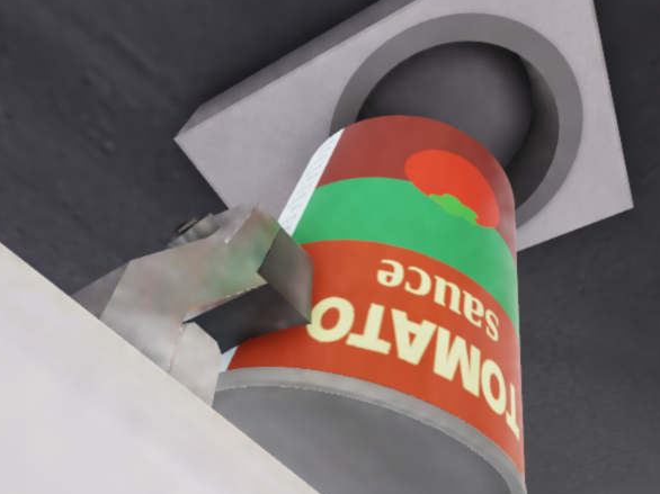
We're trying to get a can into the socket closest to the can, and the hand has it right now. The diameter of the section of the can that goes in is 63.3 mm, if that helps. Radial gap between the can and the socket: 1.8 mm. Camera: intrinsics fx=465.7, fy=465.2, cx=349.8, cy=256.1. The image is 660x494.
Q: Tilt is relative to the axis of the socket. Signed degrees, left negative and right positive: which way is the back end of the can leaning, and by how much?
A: -14°
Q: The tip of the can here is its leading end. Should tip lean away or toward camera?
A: away
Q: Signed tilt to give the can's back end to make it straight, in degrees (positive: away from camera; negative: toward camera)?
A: -3°
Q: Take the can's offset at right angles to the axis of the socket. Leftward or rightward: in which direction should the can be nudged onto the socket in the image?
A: Rightward
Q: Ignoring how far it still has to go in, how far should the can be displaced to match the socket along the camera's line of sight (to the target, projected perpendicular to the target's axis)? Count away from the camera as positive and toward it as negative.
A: -3.9 mm
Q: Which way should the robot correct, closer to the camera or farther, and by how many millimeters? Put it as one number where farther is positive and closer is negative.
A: -3.9 mm
